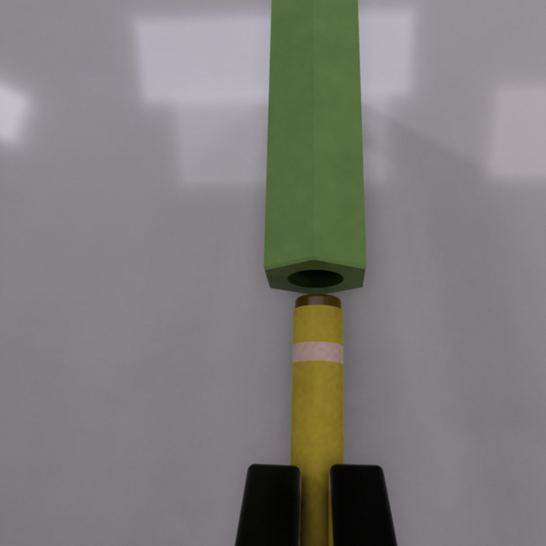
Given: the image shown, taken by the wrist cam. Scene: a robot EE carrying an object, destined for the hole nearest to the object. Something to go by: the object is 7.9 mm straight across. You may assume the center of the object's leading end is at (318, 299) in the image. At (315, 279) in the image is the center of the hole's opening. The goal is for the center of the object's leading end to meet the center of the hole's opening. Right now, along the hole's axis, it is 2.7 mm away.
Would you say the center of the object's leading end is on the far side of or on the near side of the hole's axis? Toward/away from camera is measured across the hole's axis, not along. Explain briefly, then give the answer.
Leading end at (318, 299), hole at (315, 279)
Gap along the axis ≈ 2.7 mm
Pushed straight in, it lands at (318, 283)
Its miss has a component of 4.3 px to the far side
Scale that way ≈ 1.98 px/mm
Offset = 4.3 / 1.98 = 2.2 mm
So: Far side

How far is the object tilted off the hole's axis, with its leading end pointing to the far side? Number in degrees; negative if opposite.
-1

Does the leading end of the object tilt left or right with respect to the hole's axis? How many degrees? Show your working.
Leading end at (318, 299)
30 mm back along its center line: (316, 499)
If it were straight, that would be at (318, 499)
The difference has a component of 1.9 px left
At about 6.96 px/mm, that's 1.9 / 6.96 = 0.3 mm
Its tail end leans asin(0.3 / 30) = 1° that way, so its leading end points right
So: 1 degree right

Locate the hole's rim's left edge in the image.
(287, 279)

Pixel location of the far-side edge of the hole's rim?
(315, 287)

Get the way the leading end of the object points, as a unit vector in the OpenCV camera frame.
[0.03, -0.95, 0.31]

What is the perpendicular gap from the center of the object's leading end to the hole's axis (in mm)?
2.2
